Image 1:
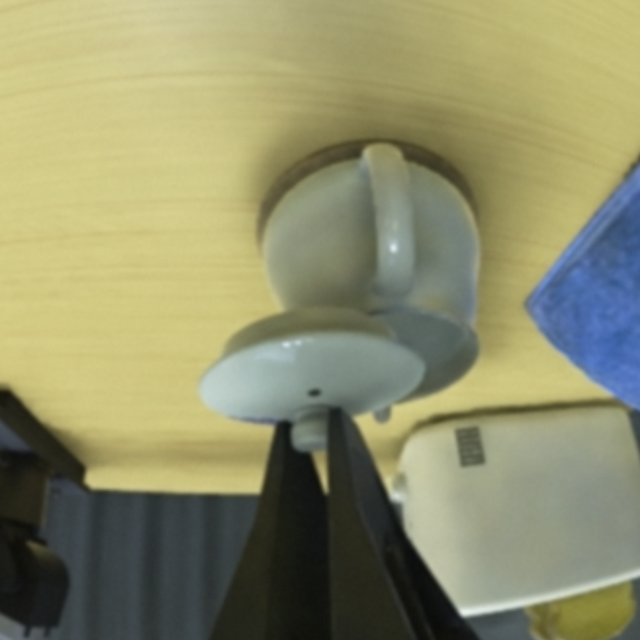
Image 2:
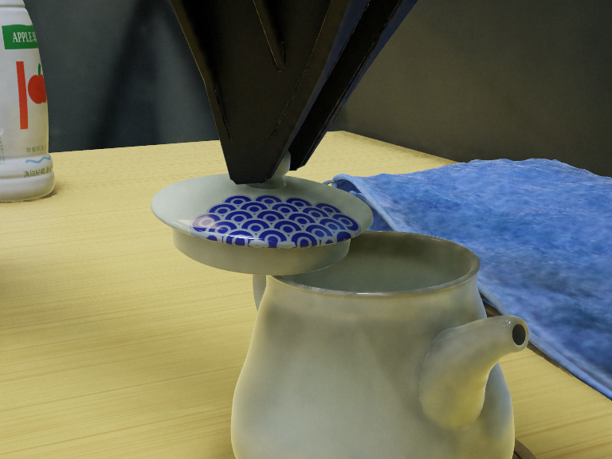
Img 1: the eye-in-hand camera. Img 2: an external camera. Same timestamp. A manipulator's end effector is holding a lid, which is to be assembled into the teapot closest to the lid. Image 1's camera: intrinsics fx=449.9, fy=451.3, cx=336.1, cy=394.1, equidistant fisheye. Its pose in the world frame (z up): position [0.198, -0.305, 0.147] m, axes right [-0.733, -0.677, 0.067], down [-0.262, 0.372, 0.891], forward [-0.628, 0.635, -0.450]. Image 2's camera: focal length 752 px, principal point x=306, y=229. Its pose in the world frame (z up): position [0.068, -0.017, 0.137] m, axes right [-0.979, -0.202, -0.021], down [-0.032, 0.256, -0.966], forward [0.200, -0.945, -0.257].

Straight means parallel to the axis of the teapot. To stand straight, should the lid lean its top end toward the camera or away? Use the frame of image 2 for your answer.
away

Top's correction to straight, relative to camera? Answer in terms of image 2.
4° away from the camera.

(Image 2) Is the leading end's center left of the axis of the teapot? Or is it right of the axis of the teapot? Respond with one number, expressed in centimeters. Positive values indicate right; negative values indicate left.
-3.2

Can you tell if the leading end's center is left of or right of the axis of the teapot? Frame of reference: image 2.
left

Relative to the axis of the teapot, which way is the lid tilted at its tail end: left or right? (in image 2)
right
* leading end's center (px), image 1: x=308, y=352
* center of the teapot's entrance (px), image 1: x=388, y=366
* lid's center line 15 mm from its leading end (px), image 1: x=313, y=401
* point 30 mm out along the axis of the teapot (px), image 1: x=400, y=451
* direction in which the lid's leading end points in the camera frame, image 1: [-0.12, -0.93, 0.35]
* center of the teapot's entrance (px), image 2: x=370, y=257
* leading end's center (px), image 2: x=261, y=242
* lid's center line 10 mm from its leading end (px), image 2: x=263, y=210
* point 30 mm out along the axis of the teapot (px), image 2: x=370, y=155
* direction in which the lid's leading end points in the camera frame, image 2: [-0.08, 0.94, 0.32]
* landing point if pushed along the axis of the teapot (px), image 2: x=261, y=257
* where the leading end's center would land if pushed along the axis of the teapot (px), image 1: x=308, y=339

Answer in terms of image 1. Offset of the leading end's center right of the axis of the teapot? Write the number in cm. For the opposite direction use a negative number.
-2.4

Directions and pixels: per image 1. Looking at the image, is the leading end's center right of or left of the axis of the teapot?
left
